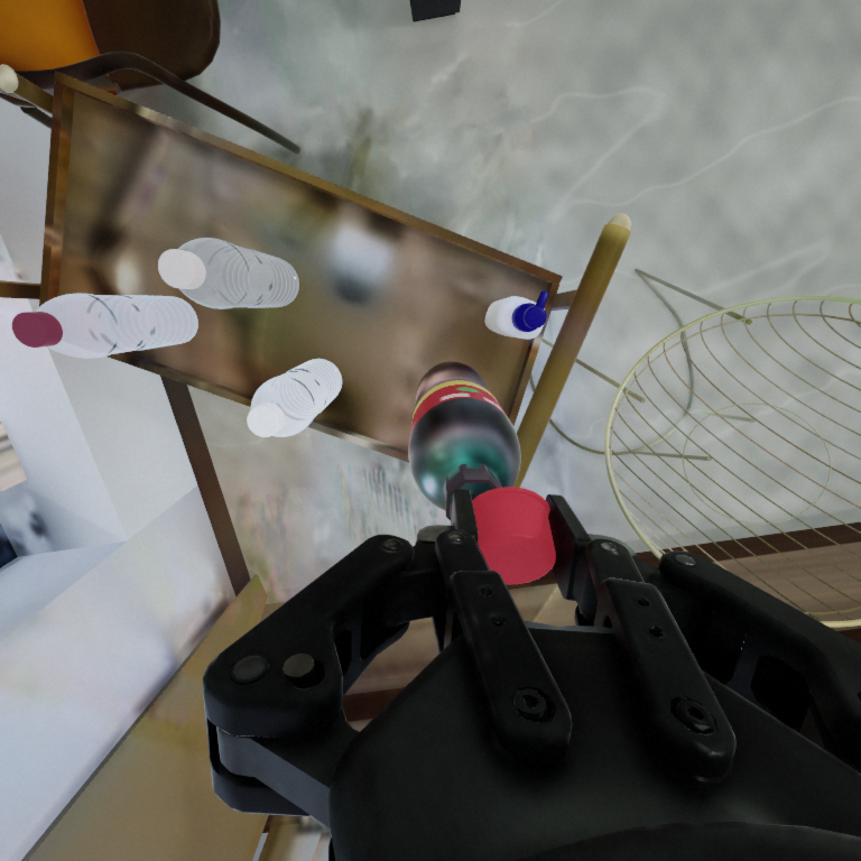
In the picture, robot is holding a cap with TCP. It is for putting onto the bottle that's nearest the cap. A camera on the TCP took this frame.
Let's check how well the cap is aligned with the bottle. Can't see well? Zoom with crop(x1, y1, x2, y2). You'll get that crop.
crop(430, 420, 620, 610)
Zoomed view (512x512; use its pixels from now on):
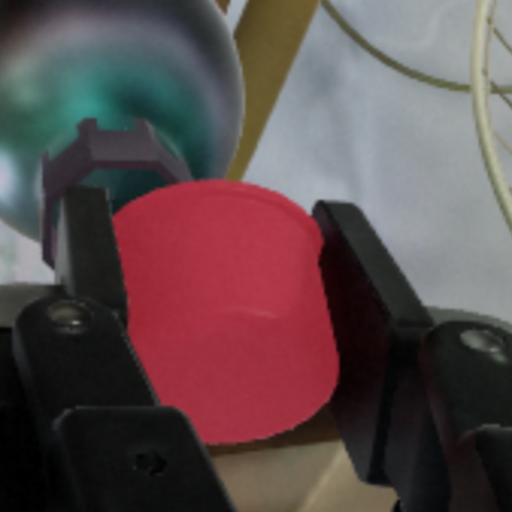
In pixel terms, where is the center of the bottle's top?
(120, 233)
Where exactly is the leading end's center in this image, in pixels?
(207, 257)
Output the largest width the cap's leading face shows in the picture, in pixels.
233 px
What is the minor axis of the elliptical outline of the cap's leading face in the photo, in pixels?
149 px
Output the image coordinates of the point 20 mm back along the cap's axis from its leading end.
(221, 378)
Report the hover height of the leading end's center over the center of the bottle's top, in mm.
11.9 mm
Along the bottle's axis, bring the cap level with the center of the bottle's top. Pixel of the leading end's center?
(192, 220)
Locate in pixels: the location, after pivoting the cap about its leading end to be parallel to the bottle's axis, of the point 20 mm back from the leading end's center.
(236, 333)
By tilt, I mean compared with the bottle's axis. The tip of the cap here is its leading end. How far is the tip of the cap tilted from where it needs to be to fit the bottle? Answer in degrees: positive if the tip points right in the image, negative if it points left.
+10°
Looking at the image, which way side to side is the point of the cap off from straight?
Right
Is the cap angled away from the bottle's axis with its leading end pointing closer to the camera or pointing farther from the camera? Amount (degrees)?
Closer, 20°
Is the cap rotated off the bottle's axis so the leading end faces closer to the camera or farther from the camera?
Closer
